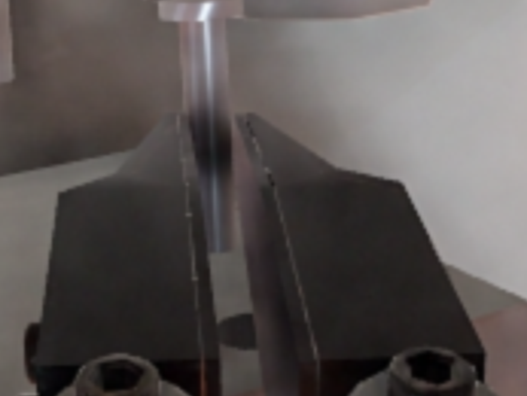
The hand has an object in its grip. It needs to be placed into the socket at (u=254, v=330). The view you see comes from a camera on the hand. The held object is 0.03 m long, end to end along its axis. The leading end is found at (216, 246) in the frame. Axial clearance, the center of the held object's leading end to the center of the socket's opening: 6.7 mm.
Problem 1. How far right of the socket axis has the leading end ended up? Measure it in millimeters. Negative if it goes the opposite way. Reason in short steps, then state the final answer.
Leading end at (216, 246), socket at (254, 330)
Gap along the axis ≈ 6.7 mm
Pushed straight in, it lands at (219, 298)
Its miss has a component of 33.5 px left
Scale that way ≈ 8.51 px/mm
Offset = 33.5 / 8.51 = 3.9 mm
=> -3.9

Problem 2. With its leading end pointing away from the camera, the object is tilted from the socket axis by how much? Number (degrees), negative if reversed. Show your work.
Leading end at (216, 246)
20 mm back along its center line: (205, 83)
If it were straight, that would be at (206, 84)
The difference has a component of 2.2 px away from the camera
At about 1.9 px/mm, that's 2.2 / 1.9 = 1.2 mm
Its back end leans asin(1.2 / 20) = 3° that way, so its leading end points toward the camera
=> -3

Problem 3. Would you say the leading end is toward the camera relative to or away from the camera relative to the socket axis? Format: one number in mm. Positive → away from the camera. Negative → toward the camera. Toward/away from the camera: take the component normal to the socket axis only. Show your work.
Leading end at (216, 246), socket at (254, 330)
Gap along the axis ≈ 6.7 mm
Pushed straight in, it lands at (219, 298)
Its miss has a component of 33.6 px away from the camera
Scale that way ≈ 3.55 px/mm
Offset = 33.6 / 3.55 = 9.5 mm
=> 9.5

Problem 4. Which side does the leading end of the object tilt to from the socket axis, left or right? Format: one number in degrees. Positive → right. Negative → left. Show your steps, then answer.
Leading end at (216, 246)
20 mm back along its center line: (205, 83)
If it were straight, that would be at (206, 84)
The difference has a component of 1.0 px left
At about 8.54 px/mm, that's 1.0 / 8.54 = 0.1 mm
Its back end leans asin(0.1 / 20) = 0° that way
=> 0

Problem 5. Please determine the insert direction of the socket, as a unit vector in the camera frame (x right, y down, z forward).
[0.07, 0.97, 0.22]

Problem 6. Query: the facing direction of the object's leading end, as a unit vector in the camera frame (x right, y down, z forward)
[0.07, 0.98, 0.16]
